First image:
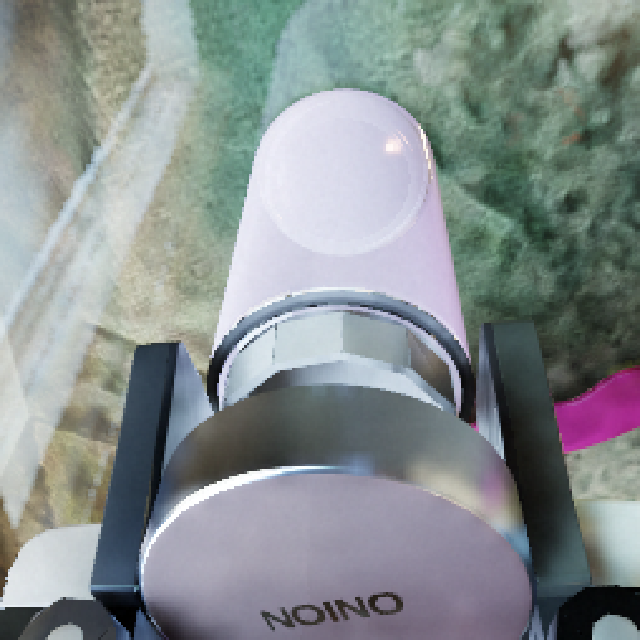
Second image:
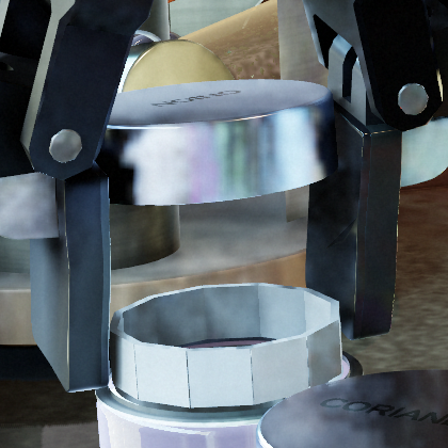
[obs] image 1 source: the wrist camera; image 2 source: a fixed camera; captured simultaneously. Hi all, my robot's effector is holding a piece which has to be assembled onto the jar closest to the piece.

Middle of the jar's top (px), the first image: (337, 448)
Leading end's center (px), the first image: (336, 519)
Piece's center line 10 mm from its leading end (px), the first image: (333, 588)
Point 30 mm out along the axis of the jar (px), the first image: (334, 628)
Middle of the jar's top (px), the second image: (225, 315)
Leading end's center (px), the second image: (204, 177)
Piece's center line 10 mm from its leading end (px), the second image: (199, 116)
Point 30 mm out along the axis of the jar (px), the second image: (213, 132)
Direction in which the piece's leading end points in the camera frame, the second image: [0.07, 0.97, 0.21]
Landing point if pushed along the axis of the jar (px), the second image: (212, 300)
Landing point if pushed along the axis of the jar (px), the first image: (338, 403)

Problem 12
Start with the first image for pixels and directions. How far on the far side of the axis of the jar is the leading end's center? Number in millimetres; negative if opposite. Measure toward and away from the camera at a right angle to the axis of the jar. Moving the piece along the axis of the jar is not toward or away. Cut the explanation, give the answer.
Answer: -9.4

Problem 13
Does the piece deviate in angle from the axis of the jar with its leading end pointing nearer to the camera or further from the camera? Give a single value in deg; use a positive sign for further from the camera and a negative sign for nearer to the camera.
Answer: 3
